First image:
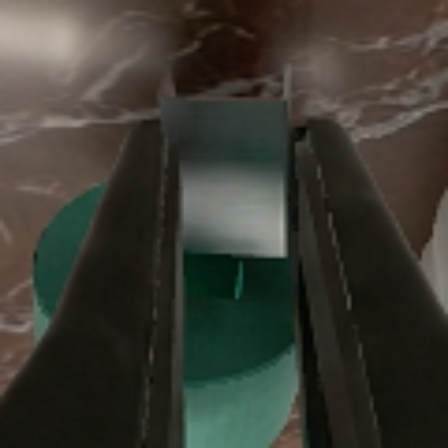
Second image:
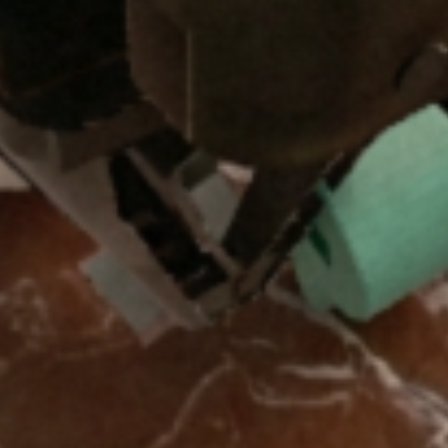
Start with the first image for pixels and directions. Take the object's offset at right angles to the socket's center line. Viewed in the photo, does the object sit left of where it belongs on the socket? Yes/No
No
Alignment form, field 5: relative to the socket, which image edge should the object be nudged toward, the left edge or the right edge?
Left edge
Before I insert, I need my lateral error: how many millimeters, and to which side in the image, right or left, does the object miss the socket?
6.0 mm, right
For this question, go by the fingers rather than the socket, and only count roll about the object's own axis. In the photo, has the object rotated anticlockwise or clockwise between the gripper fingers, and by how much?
It has rotated 8° clockwise between the fingers.
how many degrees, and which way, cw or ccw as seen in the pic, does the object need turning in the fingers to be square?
8° ccw
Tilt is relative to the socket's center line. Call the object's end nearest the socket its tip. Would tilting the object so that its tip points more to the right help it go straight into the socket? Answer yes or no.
no
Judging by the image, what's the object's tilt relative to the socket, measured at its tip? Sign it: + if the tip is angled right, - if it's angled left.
9°
